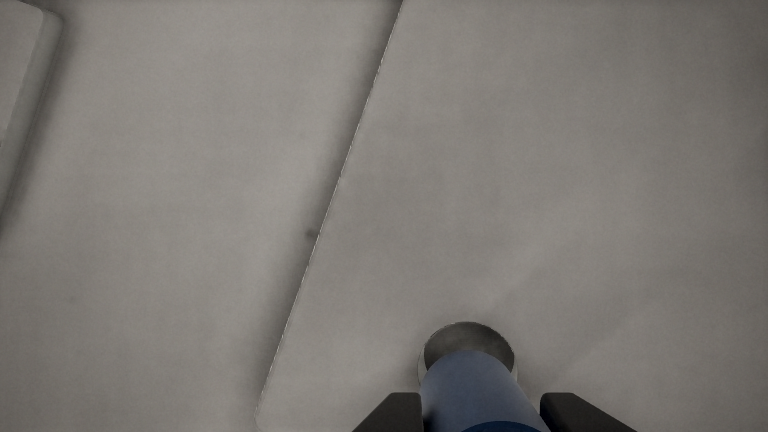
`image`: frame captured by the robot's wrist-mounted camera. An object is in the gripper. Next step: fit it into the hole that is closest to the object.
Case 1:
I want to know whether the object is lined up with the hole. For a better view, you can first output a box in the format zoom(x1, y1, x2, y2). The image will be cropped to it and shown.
zoom(380, 252, 560, 432)
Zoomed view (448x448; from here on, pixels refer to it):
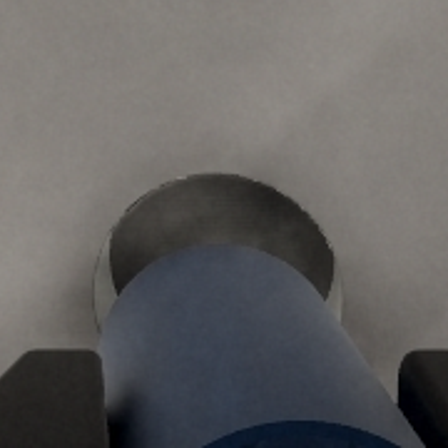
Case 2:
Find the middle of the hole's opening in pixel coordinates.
(217, 297)
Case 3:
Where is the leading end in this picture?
(219, 365)
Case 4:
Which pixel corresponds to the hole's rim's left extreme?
(93, 294)
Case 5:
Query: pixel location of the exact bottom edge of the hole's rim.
(216, 420)
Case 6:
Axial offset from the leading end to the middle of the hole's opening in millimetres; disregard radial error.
Can't tell exactly when looking along the axis: about 0 to 8 mm. A look from the side would help.
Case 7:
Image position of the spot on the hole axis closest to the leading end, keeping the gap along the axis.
(215, 313)
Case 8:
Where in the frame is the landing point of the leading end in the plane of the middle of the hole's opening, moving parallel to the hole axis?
(221, 347)
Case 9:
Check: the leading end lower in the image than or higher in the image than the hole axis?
Lower
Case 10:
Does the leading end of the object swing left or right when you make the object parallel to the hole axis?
Right
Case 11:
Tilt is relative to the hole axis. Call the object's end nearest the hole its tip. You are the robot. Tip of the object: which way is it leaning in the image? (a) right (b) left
b
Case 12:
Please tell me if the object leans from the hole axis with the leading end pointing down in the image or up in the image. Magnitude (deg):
Down, 2.6°
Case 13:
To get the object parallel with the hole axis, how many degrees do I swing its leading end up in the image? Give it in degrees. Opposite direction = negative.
+2.6
